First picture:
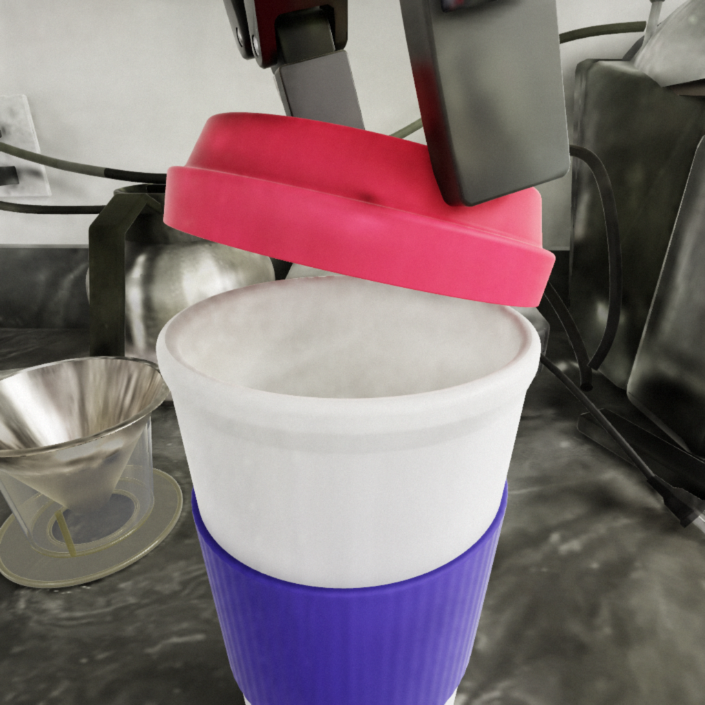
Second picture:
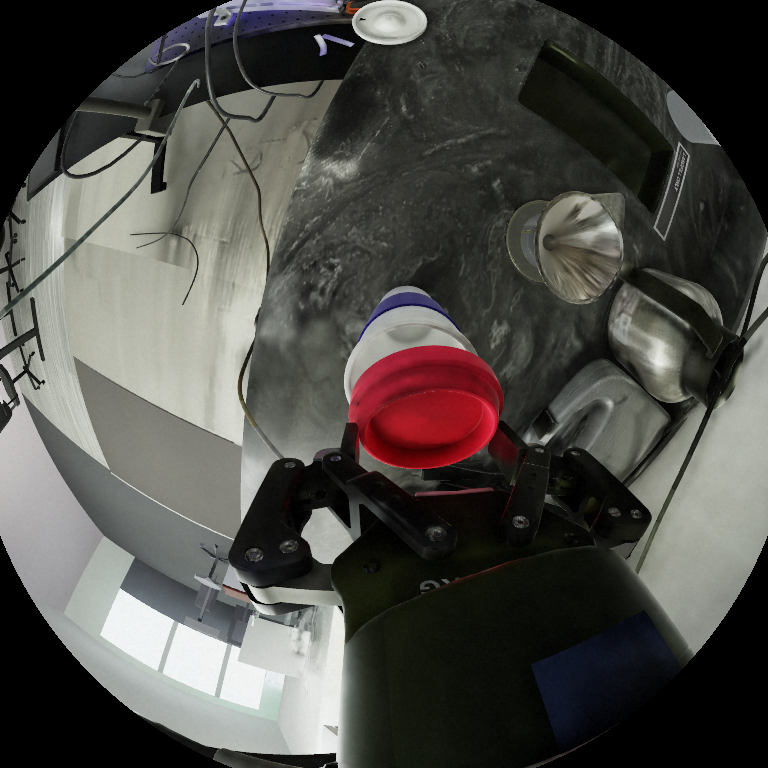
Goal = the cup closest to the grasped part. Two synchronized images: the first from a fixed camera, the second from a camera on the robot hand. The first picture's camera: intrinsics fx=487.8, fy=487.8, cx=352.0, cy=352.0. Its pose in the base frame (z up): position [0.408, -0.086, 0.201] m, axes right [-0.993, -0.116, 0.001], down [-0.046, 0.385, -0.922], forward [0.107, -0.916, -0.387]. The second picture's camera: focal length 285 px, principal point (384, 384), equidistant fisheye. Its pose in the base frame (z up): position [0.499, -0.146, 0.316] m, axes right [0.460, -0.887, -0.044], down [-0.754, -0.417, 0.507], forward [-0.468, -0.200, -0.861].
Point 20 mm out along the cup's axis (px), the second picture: (415, 406)

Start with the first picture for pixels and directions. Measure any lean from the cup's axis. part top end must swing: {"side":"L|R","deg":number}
{"side":"L","deg":12}

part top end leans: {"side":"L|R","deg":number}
{"side":"R","deg":12}
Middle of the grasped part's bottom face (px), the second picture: (425, 404)
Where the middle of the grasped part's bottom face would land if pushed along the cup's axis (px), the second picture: (424, 393)

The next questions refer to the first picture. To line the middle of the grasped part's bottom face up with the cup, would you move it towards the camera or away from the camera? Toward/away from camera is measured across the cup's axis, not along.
Towards

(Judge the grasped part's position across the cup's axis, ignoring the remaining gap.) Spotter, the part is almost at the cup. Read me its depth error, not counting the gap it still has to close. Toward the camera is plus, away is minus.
-7.5 mm
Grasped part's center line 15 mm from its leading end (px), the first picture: (367, 199)
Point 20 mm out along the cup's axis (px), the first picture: (348, 235)
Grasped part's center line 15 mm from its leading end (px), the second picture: (428, 424)
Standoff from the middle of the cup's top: 12.6 mm
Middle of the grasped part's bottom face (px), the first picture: (354, 260)

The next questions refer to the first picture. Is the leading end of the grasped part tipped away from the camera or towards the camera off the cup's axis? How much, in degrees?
9 deg towards
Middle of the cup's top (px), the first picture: (348, 317)
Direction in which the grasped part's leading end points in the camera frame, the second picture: [-0.02, -0.71, 0.71]
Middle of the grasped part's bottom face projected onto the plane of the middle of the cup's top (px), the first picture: (354, 308)
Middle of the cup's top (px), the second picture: (414, 388)
